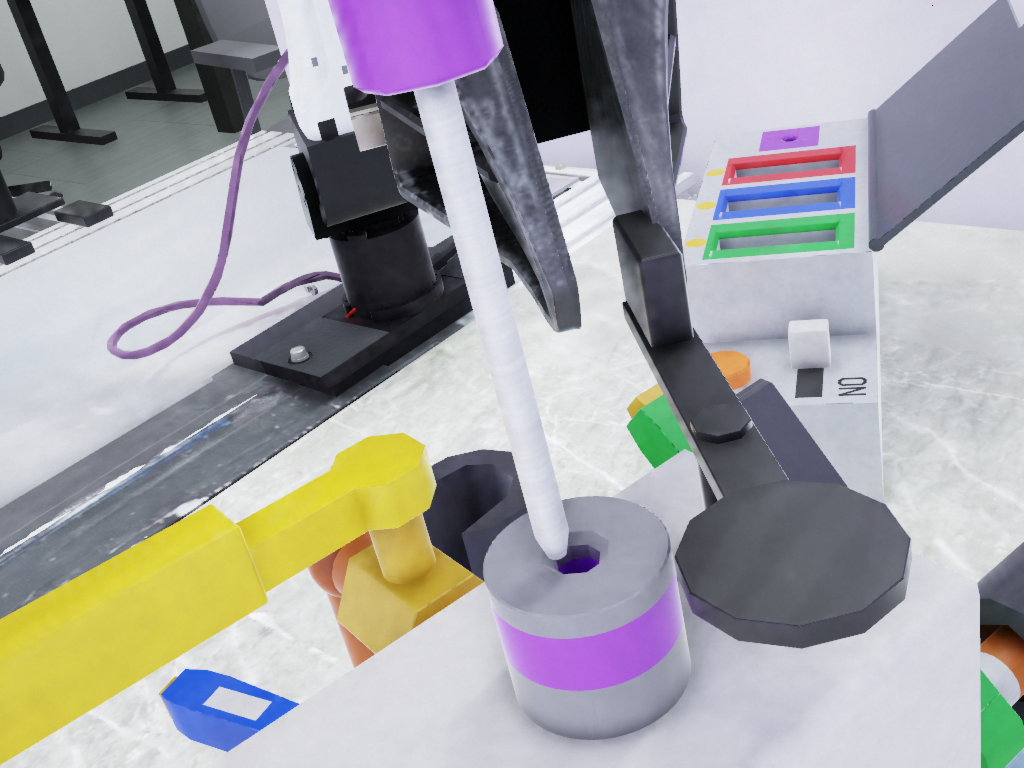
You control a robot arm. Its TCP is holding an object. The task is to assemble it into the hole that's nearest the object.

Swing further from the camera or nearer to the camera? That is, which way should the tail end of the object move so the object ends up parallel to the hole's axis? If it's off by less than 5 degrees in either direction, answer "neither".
neither
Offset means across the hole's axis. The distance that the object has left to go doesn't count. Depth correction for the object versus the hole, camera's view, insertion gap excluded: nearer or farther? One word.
farther
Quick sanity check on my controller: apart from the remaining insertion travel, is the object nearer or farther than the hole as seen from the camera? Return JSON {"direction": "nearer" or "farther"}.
{"direction": "nearer"}
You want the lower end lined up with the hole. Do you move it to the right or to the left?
Right
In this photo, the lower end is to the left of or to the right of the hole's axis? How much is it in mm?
2.6 mm left
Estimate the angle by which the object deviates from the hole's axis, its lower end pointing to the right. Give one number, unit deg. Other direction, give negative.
+1
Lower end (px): [557, 555]
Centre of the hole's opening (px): [575, 552]
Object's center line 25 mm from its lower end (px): [518, 405]
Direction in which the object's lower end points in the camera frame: [0.23, 0.88, 0.42]
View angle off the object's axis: 56 degrees
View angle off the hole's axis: 52 degrees
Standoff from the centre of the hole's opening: 2.4 mm
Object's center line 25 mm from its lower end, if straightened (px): [523, 409]
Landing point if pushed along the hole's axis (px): [560, 568]
